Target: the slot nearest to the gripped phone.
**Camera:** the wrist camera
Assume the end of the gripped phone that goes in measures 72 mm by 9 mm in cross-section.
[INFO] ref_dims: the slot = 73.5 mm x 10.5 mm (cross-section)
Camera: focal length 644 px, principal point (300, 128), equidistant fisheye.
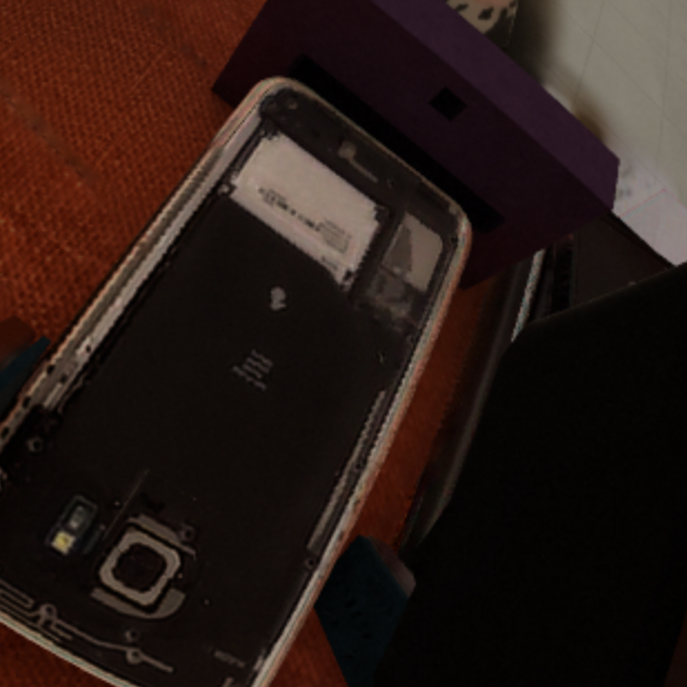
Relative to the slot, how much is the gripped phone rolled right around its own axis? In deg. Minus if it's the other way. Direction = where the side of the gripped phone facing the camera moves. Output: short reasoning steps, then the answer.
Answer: Across its leading end, its midline runs from (285, 80) to (459, 215)
Matched to the slot, that would run from (285, 80) to (459, 215)
So it's rolled about 0°
Answer: 0
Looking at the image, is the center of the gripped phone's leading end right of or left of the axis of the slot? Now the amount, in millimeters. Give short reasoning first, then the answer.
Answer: Leading end at (375, 149), slot at (398, 148)
Gap along the axis ≈ 3.1 mm
Pushed straight in, it lands at (379, 142)
Its miss has a component of 19.0 px left
Scale that way ≈ 3.66 px/mm
Offset = 19.0 / 3.66 = 5.2 mm
Answer: left, 5.2 mm
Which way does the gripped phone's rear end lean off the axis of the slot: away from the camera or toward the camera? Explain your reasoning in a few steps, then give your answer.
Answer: If it were straight, the gripped phone would be seen about 46° from end-on
It's seen about 49° from end-on
Its rear end leans 49 - 46 = 3° away from the camera, so its leading end points toward the camera
Answer: away
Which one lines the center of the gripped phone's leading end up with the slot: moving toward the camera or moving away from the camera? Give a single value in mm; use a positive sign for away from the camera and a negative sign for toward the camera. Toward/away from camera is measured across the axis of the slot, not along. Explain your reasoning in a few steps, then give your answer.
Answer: Leading end at (375, 149), slot at (398, 148)
Gap along the axis ≈ 3.1 mm
Pushed straight in, it lands at (379, 142)
Its miss has a component of 4.7 px away from the camera
Scale that way ≈ 2.6 px/mm
Offset = 4.7 / 2.6 = 1.8 mm
Answer: -1.8
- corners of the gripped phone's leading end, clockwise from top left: (292, 71), (469, 209), (449, 221), (278, 89)
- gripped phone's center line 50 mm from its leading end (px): (293, 296)
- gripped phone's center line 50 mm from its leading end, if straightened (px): (292, 289)
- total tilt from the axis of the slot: 3°
